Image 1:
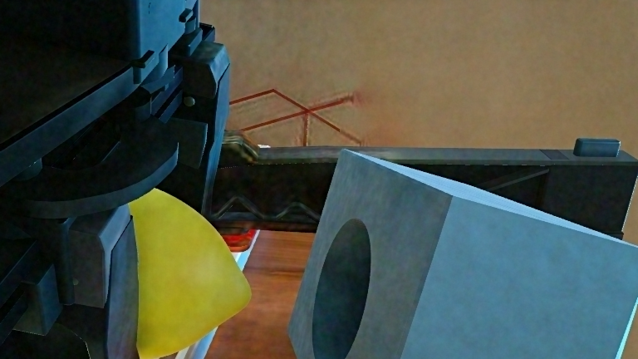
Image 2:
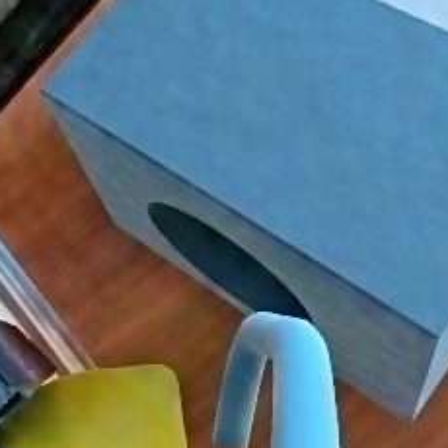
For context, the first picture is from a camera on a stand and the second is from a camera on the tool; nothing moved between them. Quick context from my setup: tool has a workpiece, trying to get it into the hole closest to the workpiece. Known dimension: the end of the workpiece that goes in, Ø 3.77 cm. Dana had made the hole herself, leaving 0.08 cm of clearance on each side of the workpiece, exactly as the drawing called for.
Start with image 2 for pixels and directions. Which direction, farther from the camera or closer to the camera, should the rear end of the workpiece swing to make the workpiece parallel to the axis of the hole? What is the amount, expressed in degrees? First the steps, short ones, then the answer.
If it were straight, the workpiece would be seen about 85° from end-on
It's seen about 84° from end-on
Its rear end leans 85 - 84 = 1° closer to the camera, so its leading end points farther from the camera
Final answer: farther, 1°

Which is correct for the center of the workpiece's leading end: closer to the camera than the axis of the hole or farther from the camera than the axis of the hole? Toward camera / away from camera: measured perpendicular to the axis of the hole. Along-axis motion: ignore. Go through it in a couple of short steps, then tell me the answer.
Image 2: leading end at (170, 369), hole at (227, 267)
Image 1: leading end at (250, 297), hole at (338, 292)
Let g be the gap along the axis, d the offset away from image 2's camera, and s the offset to the right in image 2
s ≈ 3.0 mm
In image 2 it looks 22.5 mm out along the axis: 0.98 g + 0.22 d = 22.5
In image 1 it looks 5.7 mm across the axis (down is positive): 0.83 d + 0.55 s = 5.7
Solving: g = 21.9 mm, d = 4.9 mm
Final answer: farther

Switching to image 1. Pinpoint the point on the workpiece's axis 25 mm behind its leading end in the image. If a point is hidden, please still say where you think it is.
(147, 274)

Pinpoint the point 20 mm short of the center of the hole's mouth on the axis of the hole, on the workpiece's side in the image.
(263, 276)

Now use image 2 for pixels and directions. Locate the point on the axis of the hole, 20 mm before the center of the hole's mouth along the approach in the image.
(165, 349)

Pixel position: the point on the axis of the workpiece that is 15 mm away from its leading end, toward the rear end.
(122, 431)

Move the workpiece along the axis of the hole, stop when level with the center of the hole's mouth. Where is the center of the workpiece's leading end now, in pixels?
(236, 281)

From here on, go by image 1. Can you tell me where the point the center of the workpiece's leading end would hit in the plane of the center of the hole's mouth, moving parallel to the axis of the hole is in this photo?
(333, 315)
